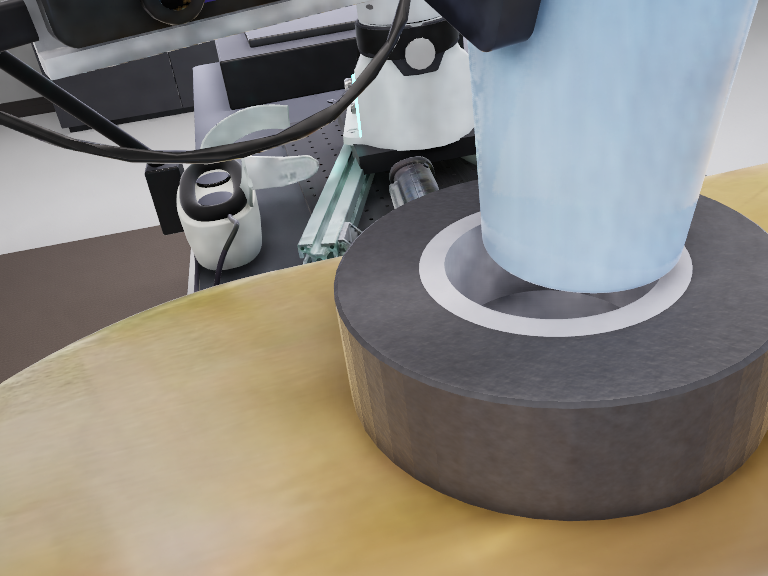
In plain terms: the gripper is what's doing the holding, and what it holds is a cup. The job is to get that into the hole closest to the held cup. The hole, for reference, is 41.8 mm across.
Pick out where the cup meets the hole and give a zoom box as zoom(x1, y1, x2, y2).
zoom(298, 0, 768, 470)
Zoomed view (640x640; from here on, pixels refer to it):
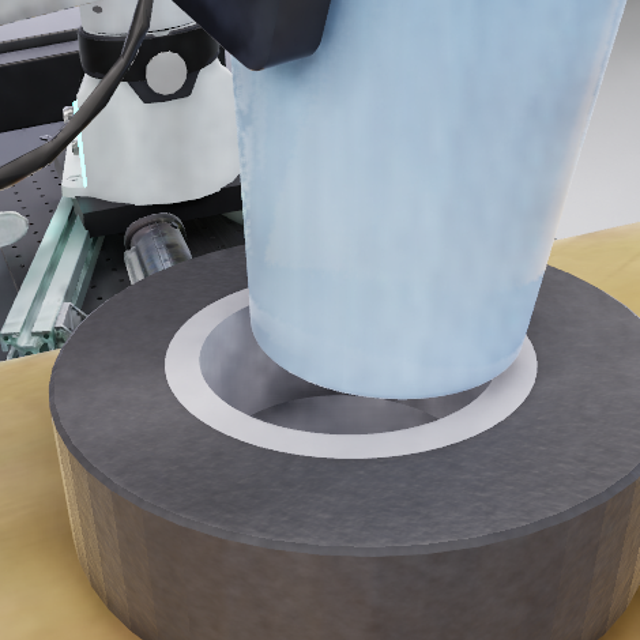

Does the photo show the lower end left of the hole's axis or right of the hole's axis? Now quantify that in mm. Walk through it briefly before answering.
Lower end at (382, 328), hole at (343, 351)
Gap along the axis ≈ 1.9 mm
Pushed straight in, it lands at (382, 339)
Its miss has a component of 38.7 px right
Scale that way ≈ 7.08 px/mm
Offset = 38.7 / 7.08 = 5.5 mm
Final answer: 5.5 mm right

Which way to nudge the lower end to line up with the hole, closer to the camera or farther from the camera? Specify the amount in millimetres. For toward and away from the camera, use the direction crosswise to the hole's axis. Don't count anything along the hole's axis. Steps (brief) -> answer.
Lower end at (382, 328), hole at (343, 351)
Gap along the axis ≈ 1.9 mm
Pushed straight in, it lands at (382, 339)
Its miss has a component of 12.6 px farther from the camera
Scale that way ≈ 3.44 px/mm
Offset = 12.6 / 3.44 = 3.7 mm
Final answer: 3.7 mm closer

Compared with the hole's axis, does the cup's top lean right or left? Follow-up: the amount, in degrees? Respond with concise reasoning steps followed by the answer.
Lower end at (382, 328)
30 mm back along its center line: (403, 126)
If it were straight, that would be at (388, 124)
The difference has a component of 14.6 px right
At about 8.08 px/mm, that's 14.6 / 8.08 = 1.8 mm
Its top leans asin(1.8 / 30) = 3° that way, so its lower end points left
Final answer: 3° right

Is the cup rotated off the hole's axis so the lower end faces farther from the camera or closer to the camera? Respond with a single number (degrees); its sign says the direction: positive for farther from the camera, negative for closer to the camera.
2

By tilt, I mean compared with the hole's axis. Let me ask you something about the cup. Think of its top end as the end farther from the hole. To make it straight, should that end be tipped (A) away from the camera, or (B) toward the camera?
A

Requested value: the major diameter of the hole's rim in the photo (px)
298

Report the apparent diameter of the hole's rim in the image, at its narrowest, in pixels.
147

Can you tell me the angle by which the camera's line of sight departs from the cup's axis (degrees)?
59

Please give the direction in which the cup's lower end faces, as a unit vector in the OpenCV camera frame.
[0.06, 0.82, 0.56]

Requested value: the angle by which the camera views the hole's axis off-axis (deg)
60
